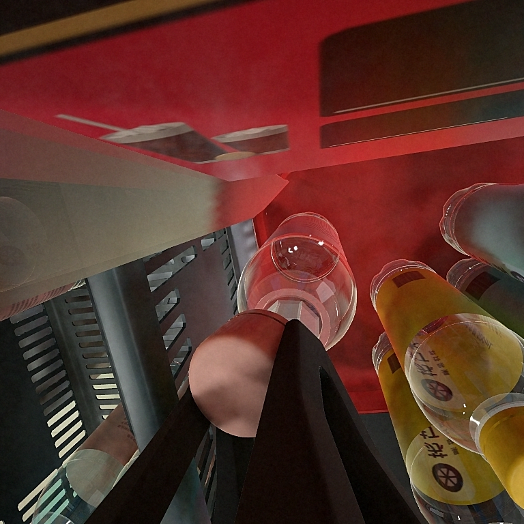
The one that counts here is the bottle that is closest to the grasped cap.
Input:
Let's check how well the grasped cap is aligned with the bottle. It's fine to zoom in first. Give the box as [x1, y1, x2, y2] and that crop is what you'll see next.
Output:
[220, 260, 370, 410]
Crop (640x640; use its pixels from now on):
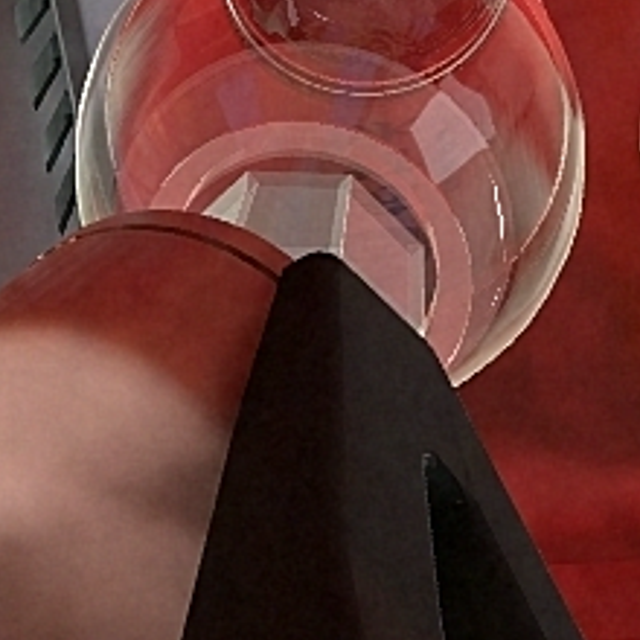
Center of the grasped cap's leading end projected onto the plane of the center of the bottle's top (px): [205, 328]
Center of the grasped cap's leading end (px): [180, 405]
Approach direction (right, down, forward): [0.16, -0.23, 0.96]
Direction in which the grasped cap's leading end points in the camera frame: [0.34, -0.17, 0.92]
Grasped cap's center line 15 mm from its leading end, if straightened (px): [142, 523]
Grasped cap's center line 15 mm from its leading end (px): [99, 504]
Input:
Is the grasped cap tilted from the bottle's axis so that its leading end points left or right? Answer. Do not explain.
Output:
Right
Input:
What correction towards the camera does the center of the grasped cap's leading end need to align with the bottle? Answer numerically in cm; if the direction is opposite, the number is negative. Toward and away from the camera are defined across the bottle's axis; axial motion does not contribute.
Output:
-0.2
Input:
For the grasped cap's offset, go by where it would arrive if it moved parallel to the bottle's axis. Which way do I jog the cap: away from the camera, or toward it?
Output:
away
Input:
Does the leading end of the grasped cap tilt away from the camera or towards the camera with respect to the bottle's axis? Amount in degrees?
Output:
1 degree away
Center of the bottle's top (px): [282, 375]
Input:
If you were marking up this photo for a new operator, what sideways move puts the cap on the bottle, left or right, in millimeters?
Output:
Right, 7 mm
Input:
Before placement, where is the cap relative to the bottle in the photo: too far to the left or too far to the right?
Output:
It's too far to the left.
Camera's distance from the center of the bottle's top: 12.0 cm
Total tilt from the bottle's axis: 11 degrees
